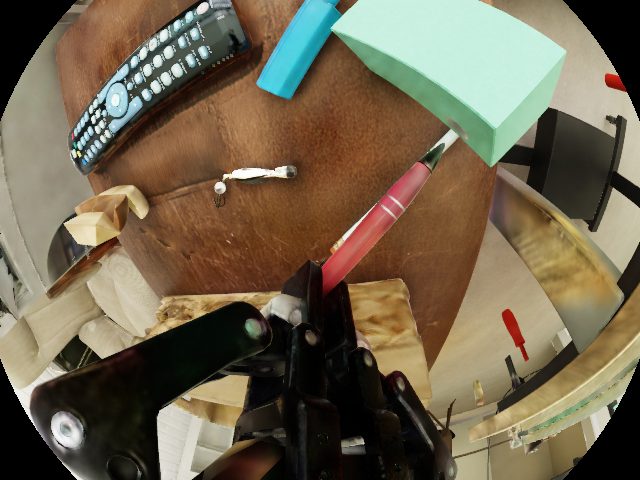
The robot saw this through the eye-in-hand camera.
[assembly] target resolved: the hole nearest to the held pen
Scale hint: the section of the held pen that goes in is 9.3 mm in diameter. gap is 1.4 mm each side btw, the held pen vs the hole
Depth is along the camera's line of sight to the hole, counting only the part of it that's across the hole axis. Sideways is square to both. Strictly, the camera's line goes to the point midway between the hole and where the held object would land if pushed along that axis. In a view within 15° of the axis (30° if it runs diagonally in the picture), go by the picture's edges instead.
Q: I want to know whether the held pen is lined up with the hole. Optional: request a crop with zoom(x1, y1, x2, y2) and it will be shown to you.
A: zoom(380, 80, 480, 180)
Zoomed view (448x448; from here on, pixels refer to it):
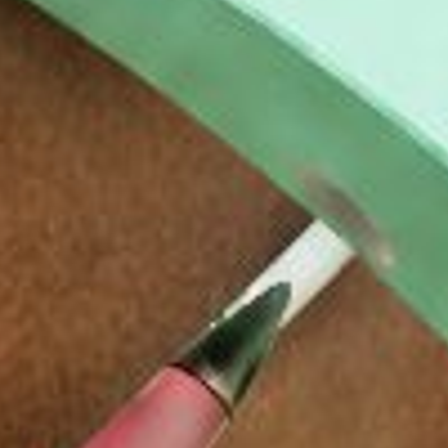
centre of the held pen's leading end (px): [291, 279]
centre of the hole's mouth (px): [348, 217]
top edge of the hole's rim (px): [303, 171]
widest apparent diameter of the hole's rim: 128 px
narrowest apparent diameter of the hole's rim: 27 px
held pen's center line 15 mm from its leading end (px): [207, 382]
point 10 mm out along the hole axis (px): [280, 283]
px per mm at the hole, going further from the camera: 2.2
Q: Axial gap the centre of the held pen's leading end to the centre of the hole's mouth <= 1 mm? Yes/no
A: no
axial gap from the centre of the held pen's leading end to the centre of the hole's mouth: 8 mm
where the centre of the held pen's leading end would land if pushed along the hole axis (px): [344, 227]
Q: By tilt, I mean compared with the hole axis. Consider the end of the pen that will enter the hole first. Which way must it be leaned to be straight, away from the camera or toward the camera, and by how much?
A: Toward the camera, 17.6°
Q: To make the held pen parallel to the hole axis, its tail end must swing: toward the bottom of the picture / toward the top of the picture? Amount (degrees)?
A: up, 5.5°
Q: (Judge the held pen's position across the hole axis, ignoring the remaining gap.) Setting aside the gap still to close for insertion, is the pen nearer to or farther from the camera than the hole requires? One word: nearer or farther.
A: farther
